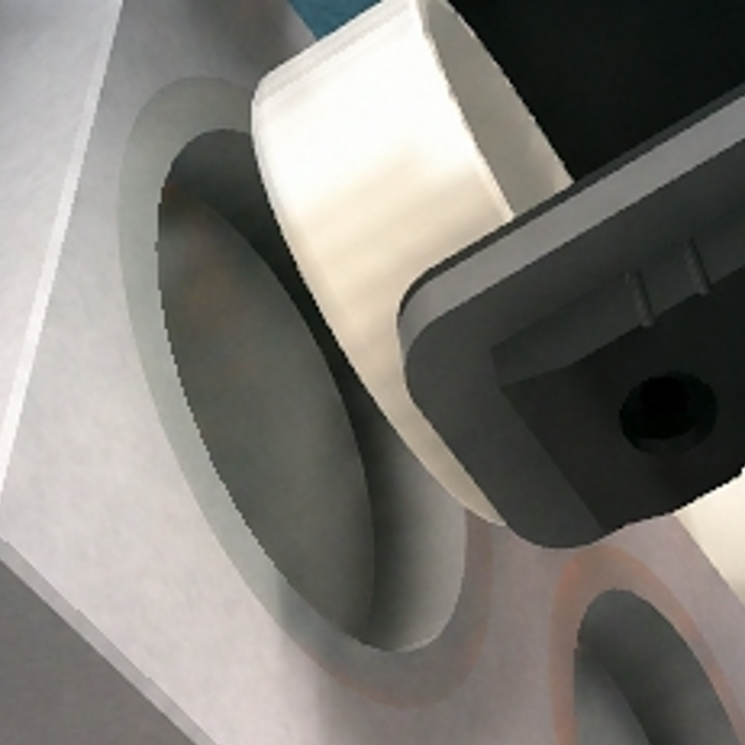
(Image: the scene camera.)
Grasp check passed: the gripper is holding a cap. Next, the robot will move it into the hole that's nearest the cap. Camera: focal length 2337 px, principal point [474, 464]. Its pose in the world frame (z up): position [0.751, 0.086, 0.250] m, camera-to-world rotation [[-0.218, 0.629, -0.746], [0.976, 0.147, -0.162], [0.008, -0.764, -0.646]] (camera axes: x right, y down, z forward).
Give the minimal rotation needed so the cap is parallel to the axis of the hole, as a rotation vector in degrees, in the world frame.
[-1, 6, -10]
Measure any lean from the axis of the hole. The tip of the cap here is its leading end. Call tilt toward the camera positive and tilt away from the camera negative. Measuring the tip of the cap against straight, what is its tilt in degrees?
+10°
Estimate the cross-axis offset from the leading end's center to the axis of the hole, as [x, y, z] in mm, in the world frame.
[1.8, 2.0, -2.9]
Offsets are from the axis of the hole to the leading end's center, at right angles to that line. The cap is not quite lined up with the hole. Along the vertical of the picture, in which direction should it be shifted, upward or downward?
Downward
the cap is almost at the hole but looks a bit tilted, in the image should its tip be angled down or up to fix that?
its tip should be angled up.
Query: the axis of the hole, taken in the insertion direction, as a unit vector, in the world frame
[0.12, -0.85, -0.51]
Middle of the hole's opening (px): [325, 387]
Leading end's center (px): [383, 308]
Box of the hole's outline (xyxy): [156, 131, 465, 651]
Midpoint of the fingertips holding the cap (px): [491, 240]
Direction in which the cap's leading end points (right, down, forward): [-0.85, 0.47, 0.22]
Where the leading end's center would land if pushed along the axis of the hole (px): [306, 342]
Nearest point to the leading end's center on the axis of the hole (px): [402, 354]
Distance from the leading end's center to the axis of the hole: 3.9 mm
